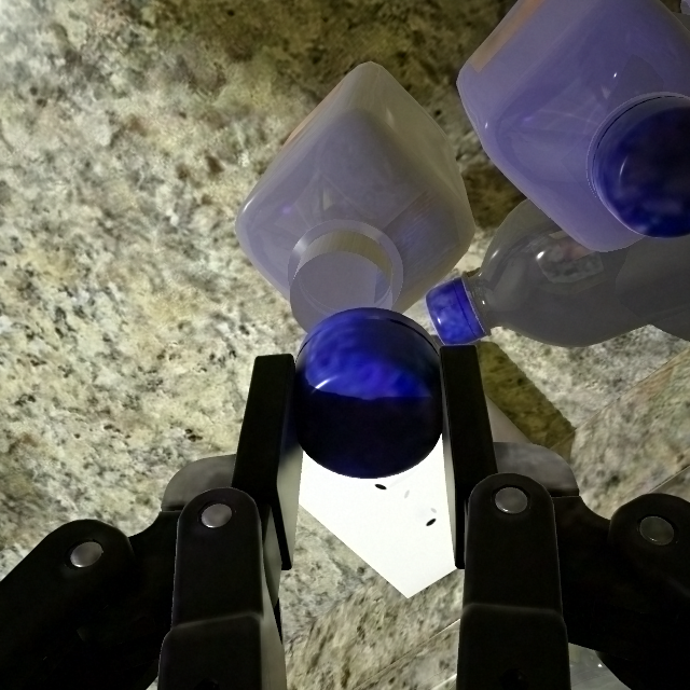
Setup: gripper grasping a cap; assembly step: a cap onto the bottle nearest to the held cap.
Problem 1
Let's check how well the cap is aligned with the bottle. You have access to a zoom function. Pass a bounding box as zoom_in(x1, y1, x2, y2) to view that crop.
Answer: zoom_in(240, 160, 520, 440)
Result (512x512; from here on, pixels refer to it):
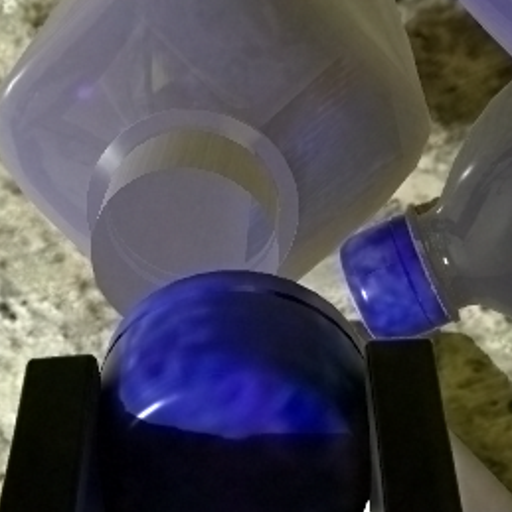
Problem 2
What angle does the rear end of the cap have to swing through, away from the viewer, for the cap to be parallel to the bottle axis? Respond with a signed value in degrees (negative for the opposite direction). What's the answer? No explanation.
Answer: -6.8
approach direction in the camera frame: [0.06, -0.45, 0.89]
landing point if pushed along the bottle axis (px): (242, 259)
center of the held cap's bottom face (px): (234, 383)
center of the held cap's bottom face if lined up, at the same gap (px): (164, 379)
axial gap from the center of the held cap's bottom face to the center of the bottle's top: 35.3 mm
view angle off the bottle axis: 23.9°
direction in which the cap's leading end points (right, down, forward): [0.04, -0.56, 0.83]
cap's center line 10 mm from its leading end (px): (233, 437)
